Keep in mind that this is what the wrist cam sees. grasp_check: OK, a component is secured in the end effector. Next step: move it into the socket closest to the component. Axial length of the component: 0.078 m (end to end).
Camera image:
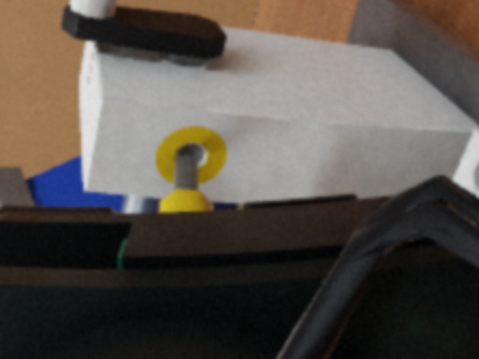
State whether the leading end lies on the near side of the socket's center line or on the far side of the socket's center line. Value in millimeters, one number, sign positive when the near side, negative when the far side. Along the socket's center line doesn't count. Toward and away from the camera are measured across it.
0.5
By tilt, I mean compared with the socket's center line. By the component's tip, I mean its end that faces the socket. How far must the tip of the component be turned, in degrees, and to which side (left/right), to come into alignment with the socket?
8 degrees, left
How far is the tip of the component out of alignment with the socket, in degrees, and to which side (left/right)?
8 degrees, right
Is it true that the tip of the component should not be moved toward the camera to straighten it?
No
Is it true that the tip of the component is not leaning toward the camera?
Yes
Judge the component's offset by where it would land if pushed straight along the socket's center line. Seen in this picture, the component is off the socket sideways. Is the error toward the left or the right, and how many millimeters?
Toward the left, 2.0 mm
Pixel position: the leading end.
[186, 159]
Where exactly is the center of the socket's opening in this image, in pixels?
[191, 157]
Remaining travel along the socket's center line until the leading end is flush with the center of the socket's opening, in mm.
1.2 mm
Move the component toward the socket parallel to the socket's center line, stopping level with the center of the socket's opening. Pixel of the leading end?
[185, 157]
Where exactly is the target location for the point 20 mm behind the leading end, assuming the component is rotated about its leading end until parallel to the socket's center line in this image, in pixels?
[196, 192]
